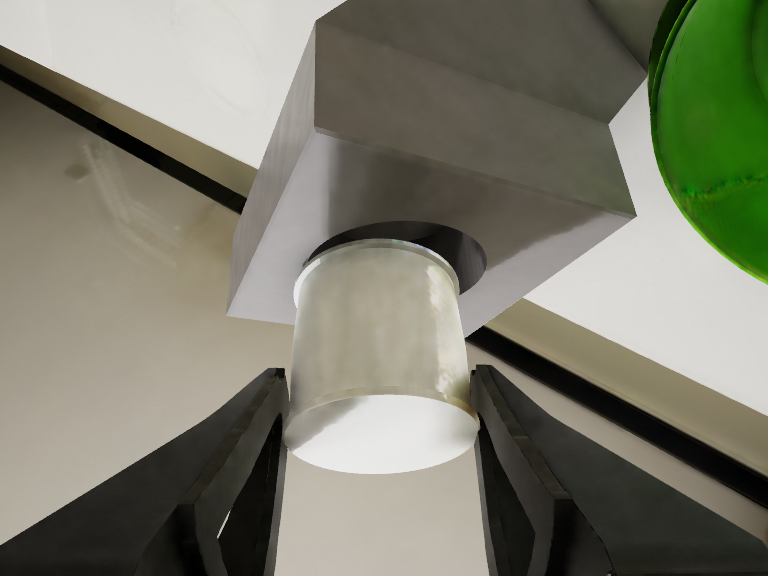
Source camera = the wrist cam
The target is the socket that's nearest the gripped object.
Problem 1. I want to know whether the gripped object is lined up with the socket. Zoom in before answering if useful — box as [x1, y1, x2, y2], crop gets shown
[170, 130, 560, 520]
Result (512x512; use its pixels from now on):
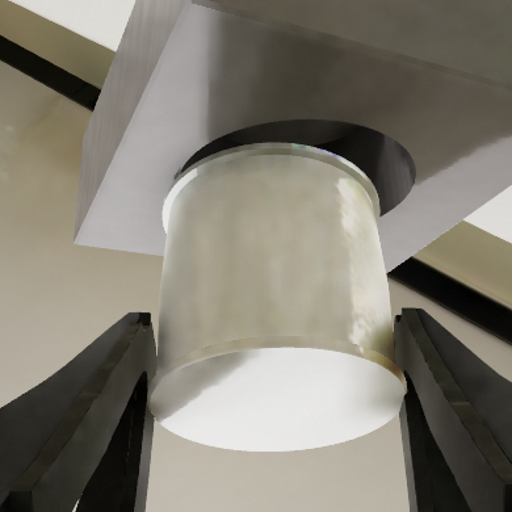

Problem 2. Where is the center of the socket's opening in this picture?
(296, 187)

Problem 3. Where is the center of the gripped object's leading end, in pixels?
(271, 214)

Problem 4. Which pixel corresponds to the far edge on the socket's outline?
(298, 238)

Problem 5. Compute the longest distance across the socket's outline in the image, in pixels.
239 px

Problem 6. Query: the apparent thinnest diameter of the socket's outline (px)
117 px

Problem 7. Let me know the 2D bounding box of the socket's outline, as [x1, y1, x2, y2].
[177, 119, 416, 238]

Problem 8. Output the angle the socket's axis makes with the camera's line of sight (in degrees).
61°

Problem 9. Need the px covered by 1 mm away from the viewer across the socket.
2.2

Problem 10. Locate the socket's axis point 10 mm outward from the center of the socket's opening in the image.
(299, 227)

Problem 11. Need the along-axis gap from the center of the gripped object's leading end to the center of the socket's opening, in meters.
0.004 m

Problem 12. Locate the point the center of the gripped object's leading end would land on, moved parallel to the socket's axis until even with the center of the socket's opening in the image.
(270, 197)

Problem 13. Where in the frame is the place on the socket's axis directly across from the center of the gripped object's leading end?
(298, 204)

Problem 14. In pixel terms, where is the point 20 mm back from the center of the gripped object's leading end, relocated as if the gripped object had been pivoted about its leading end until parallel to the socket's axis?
(275, 297)

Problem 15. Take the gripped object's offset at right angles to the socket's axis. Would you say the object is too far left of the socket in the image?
Yes

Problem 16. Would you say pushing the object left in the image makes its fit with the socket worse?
Yes

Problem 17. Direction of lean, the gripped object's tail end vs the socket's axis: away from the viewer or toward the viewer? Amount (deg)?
toward, 10°

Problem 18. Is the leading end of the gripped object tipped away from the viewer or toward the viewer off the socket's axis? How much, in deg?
away, 10°

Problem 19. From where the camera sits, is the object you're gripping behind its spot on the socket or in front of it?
Behind

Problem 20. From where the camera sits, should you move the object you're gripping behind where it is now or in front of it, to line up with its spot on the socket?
In front
